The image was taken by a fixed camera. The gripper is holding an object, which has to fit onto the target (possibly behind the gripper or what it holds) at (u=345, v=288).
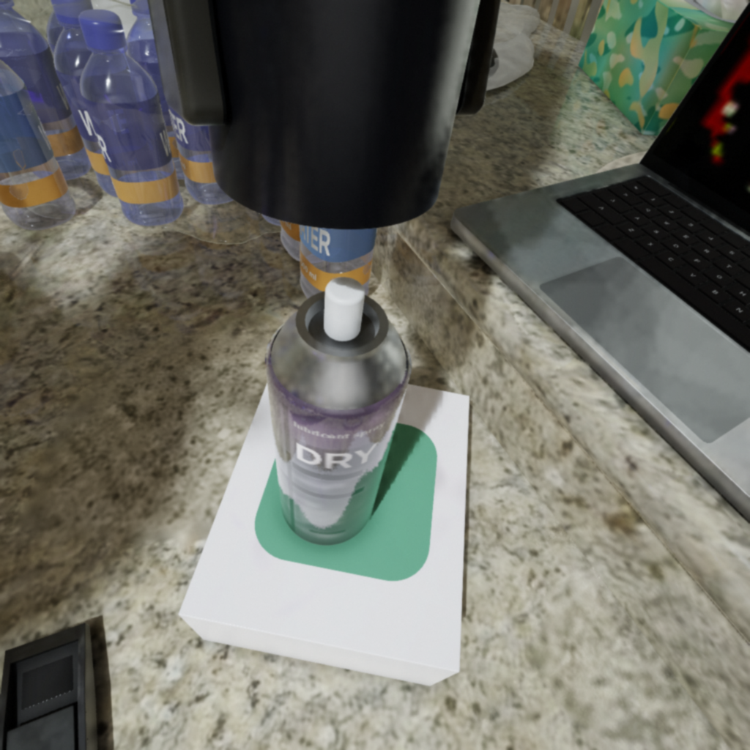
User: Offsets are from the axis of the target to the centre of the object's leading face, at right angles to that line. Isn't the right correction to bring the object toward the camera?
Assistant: No
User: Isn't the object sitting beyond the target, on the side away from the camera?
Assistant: No
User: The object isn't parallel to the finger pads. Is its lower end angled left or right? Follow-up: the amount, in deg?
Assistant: 0°
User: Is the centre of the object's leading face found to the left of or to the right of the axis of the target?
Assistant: left
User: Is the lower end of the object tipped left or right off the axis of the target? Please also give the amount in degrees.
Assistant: left, 1°
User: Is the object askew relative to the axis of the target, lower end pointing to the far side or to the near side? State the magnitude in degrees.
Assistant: near side, 7°
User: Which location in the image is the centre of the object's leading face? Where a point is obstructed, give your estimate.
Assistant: [329, 175]
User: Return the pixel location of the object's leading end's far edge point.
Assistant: [333, 137]
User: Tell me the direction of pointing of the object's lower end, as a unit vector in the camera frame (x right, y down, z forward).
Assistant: [-0.12, 0.71, 0.70]
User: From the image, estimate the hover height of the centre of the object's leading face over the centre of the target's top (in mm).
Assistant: 37 mm
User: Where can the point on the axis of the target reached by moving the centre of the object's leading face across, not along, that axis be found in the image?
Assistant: [355, 171]
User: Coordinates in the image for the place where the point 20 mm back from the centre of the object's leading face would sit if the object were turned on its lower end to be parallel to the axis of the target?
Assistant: [333, 81]
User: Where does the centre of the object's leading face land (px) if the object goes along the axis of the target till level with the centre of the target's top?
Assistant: [324, 293]
